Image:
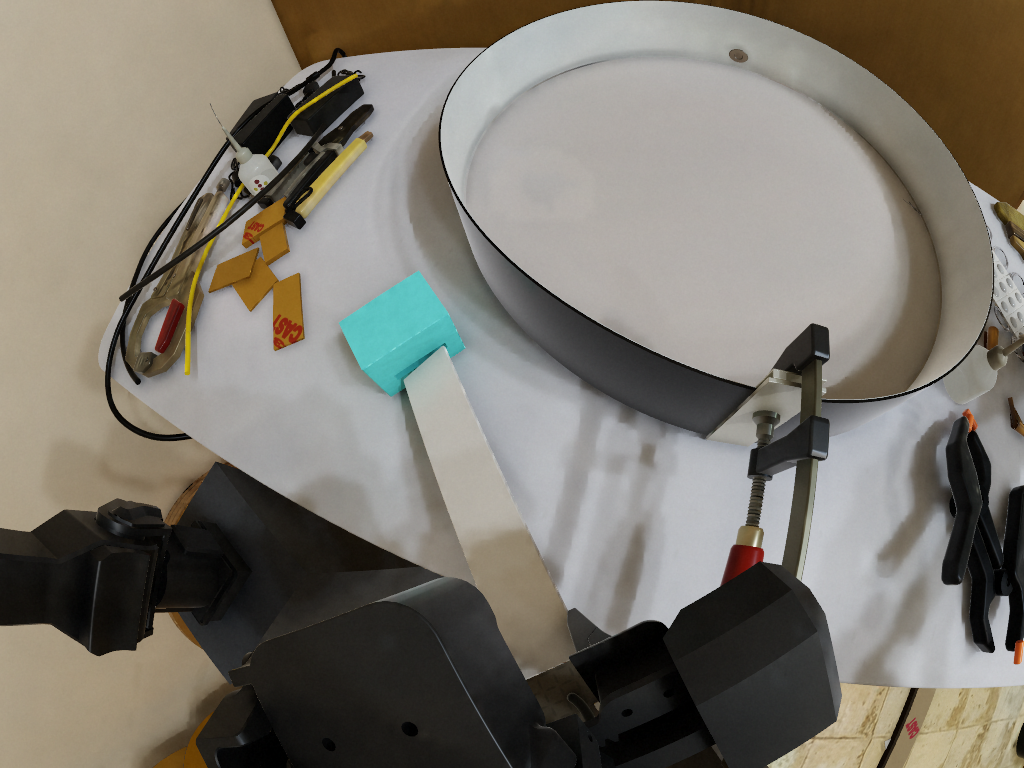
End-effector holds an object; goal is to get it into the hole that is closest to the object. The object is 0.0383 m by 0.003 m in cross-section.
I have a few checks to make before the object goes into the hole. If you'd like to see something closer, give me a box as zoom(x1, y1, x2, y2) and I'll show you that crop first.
zoom(330, 300, 630, 600)
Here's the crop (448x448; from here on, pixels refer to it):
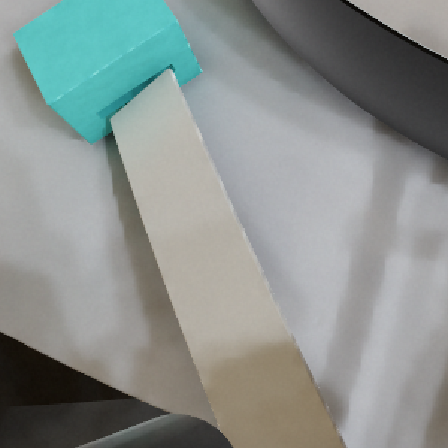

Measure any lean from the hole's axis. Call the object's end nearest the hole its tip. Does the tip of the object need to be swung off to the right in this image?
No.

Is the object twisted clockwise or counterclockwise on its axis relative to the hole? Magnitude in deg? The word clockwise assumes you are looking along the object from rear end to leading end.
Counterclockwise, 17 deg

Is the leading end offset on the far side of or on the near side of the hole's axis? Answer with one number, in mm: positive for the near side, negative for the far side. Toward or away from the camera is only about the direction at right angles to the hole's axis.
6

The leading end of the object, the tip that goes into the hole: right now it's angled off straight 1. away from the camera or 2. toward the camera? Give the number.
1

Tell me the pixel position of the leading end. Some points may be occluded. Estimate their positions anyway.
(140, 94)

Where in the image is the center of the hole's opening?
(135, 91)

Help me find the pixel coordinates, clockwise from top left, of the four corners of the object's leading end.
(108, 118), (168, 67), (172, 70), (112, 120)

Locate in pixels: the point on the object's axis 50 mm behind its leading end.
(170, 173)

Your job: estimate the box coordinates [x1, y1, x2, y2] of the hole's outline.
[95, 63, 175, 119]

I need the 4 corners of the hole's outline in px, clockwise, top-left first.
(95, 113), (171, 63), (175, 70), (101, 119)

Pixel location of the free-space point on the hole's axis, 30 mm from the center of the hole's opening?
(165, 140)

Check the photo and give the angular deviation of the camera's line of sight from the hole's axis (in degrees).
59 deg

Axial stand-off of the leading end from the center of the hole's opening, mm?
6 mm

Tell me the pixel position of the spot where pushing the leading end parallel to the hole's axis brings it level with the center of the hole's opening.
(134, 85)

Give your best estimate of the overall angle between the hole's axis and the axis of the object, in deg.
18 deg
